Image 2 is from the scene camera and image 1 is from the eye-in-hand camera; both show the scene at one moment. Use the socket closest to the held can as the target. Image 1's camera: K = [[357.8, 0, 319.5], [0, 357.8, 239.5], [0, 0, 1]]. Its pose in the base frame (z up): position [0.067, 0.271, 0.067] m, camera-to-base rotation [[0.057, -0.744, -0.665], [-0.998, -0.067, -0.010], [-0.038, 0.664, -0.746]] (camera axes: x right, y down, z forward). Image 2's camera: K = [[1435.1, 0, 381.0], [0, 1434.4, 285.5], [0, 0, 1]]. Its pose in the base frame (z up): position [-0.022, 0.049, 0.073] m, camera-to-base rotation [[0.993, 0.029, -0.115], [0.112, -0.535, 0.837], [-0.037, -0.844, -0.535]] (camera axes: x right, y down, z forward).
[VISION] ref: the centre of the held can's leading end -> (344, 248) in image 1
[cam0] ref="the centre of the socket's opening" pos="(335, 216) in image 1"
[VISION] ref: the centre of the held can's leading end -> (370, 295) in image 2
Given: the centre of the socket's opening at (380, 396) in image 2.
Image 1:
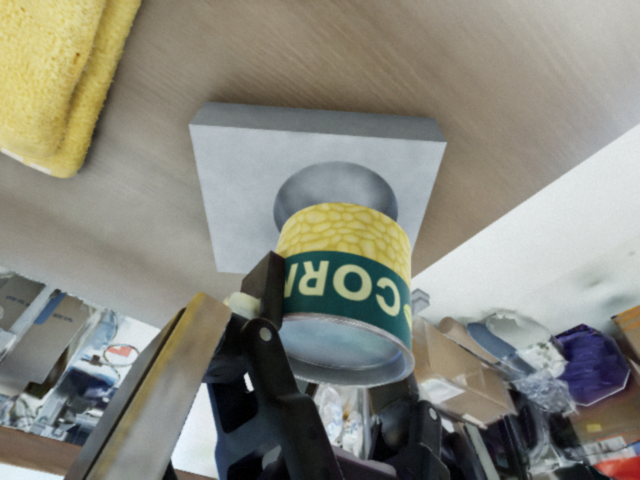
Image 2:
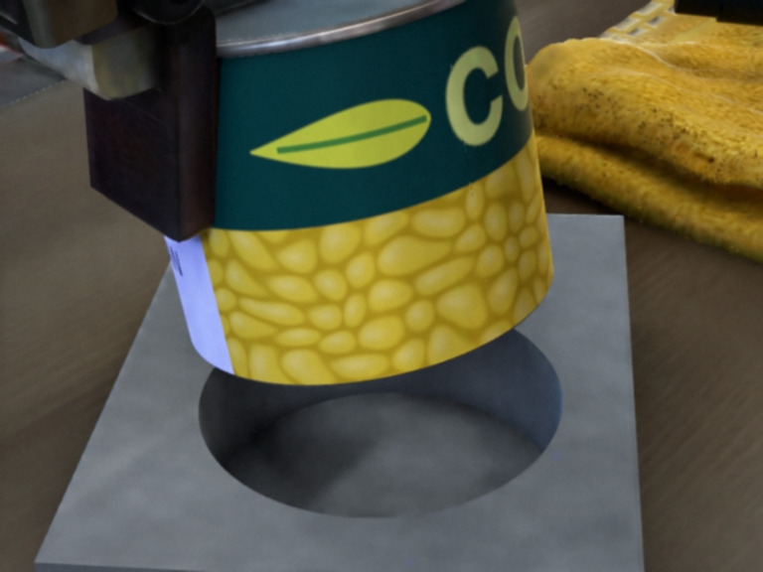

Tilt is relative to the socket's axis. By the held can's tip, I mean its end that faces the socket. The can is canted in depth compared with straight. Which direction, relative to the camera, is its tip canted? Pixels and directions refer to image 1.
Toward the camera
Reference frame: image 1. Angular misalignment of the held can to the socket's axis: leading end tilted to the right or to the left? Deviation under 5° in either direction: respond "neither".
Right
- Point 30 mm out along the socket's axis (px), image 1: (334, 254)
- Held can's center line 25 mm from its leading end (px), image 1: (337, 291)
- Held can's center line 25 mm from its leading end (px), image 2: (344, 162)
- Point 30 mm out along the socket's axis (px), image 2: (373, 258)
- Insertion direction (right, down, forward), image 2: [0.04, 0.84, 0.53]
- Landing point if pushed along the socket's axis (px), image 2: (376, 411)
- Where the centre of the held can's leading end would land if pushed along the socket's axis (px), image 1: (343, 217)
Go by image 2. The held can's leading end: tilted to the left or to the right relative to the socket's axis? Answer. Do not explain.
Right
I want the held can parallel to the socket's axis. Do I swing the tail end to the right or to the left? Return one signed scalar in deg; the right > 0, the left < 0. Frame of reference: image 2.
8
